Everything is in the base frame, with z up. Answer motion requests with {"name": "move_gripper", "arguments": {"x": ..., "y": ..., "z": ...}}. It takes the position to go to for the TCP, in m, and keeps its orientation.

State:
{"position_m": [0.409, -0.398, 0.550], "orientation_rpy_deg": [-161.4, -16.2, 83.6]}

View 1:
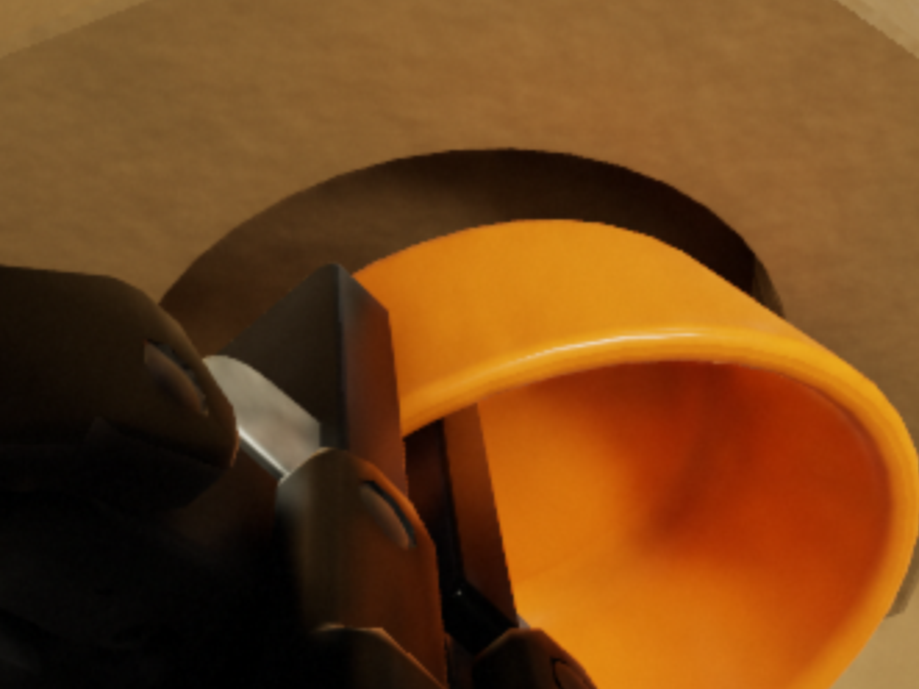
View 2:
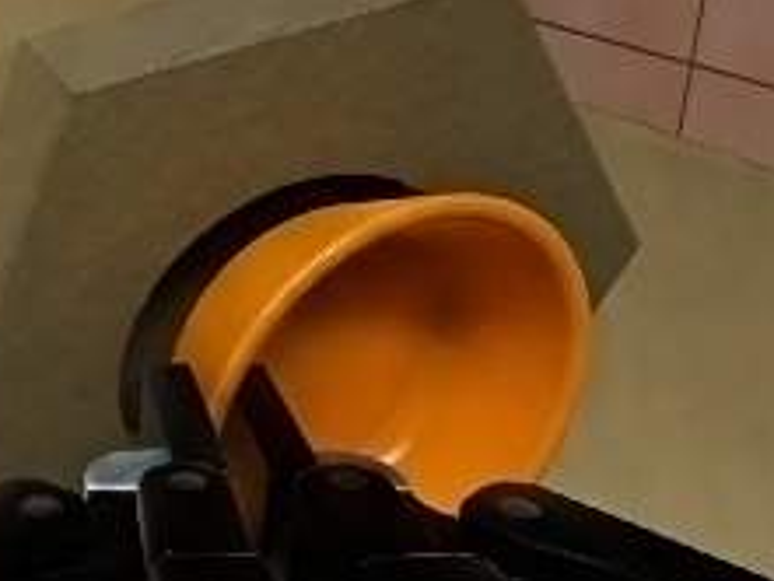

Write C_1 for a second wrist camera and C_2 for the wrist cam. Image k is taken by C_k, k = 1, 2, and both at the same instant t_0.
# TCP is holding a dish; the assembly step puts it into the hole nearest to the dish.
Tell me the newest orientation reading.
[-161.4, -16.2, 83.6]
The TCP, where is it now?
[0.409, -0.398, 0.550]
